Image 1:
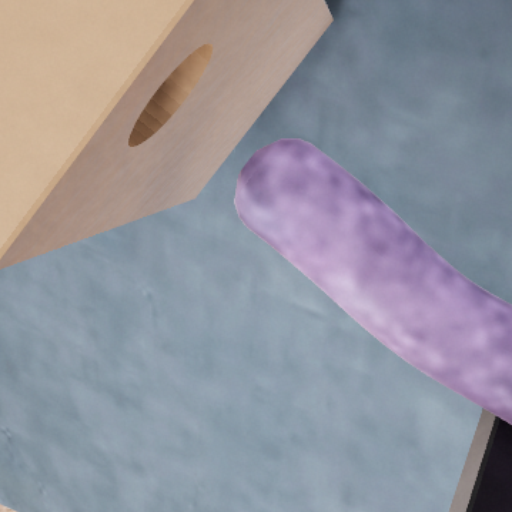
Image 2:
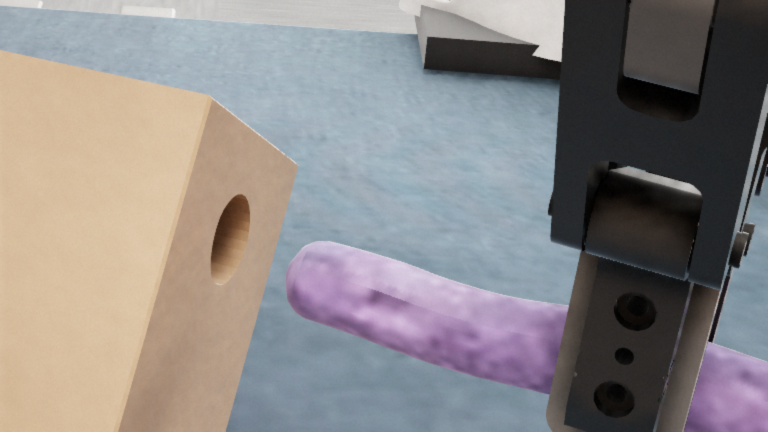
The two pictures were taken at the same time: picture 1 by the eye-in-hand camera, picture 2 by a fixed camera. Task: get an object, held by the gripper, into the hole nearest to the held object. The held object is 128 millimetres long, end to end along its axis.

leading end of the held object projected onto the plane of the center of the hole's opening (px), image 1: (174, 99)
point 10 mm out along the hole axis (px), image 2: (280, 252)
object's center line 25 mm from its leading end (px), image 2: (417, 311)
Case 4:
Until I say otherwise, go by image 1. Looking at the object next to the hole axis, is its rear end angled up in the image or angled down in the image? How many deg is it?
1° down
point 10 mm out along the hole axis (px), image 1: (231, 143)
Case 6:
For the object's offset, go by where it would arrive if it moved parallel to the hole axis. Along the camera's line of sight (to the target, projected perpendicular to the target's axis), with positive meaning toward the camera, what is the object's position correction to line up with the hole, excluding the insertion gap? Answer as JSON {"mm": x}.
{"mm": 2.9}
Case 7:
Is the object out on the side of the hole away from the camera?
Yes
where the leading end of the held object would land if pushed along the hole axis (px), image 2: (225, 254)
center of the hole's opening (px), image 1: (171, 96)
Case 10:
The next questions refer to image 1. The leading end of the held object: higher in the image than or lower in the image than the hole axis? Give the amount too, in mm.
0.1 mm lower
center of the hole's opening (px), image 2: (230, 240)
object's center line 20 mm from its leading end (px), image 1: (359, 250)
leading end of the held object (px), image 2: (290, 270)
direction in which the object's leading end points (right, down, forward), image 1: [-0.76, -0.63, -0.18]
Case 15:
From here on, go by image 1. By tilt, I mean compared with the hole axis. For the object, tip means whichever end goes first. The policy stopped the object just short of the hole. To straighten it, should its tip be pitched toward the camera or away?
Its tip should be pitched away from the camera.
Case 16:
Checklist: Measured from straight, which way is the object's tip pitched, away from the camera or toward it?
The tip is pitched 4° toward the camera.
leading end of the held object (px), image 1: (249, 159)
